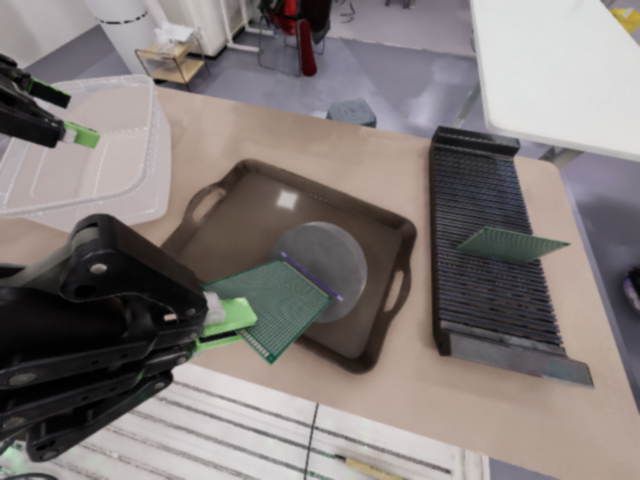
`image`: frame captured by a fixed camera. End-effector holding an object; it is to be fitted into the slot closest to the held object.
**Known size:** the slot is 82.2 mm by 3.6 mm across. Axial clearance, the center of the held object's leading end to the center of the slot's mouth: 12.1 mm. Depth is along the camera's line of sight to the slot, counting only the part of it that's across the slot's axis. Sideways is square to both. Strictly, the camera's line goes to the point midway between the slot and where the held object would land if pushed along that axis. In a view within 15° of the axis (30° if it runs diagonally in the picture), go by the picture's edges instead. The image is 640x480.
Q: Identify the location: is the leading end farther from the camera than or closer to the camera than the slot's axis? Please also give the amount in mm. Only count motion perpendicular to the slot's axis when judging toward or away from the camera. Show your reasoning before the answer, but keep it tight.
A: Leading end at (305, 278), slot at (310, 275)
Gap along the axis ≈ 12.1 mm
Pushed straight in, it lands at (310, 275)
Its miss has a component of 0.3 px farther from the camera
Scale that way ≈ 0.69 px/mm
Offset = 0.3 / 0.69 = 0.4 mm
So: 0.4 mm farther
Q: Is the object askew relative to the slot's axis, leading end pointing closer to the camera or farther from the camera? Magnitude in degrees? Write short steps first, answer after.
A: Leading end at (305, 278)
50 mm back along its center line: (283, 291)
If it were straight, that would be at (283, 295)
The difference has a component of 1.9 px closer to the camera
At about 0.8 px/mm, that's 1.9 / 0.8 = 2.4 mm
Its rear end leans asin(2.4 / 50) = 3° that way, so its leading end points farther from the camera
So: 3° farther
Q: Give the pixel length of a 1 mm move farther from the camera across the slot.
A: 0.7
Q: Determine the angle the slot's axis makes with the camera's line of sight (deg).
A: 32
